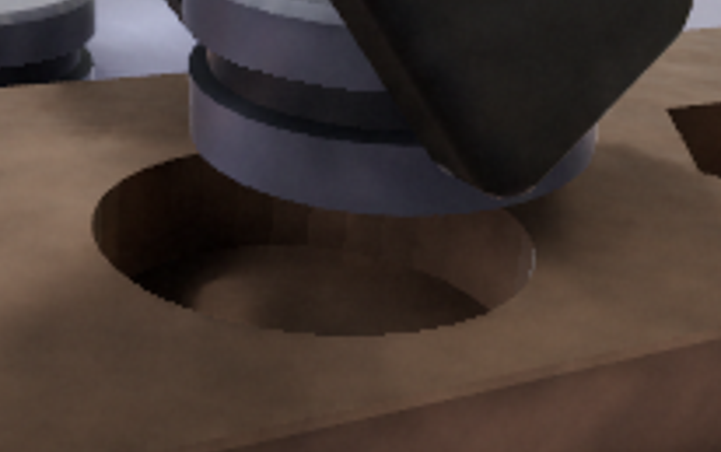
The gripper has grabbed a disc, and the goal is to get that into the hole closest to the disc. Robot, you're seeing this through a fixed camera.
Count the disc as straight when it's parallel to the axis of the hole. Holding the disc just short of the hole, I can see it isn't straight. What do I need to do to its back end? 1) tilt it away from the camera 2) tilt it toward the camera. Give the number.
1
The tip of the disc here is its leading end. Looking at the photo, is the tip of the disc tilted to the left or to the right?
To the right.
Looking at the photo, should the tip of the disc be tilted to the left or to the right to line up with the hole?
To the left.
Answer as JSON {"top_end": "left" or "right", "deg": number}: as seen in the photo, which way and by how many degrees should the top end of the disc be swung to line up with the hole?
{"top_end": "right", "deg": 4}
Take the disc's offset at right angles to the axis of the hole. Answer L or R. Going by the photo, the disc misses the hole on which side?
R
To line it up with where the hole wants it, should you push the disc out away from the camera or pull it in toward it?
Pull in
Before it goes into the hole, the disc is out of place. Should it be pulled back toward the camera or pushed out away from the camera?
Pulled back
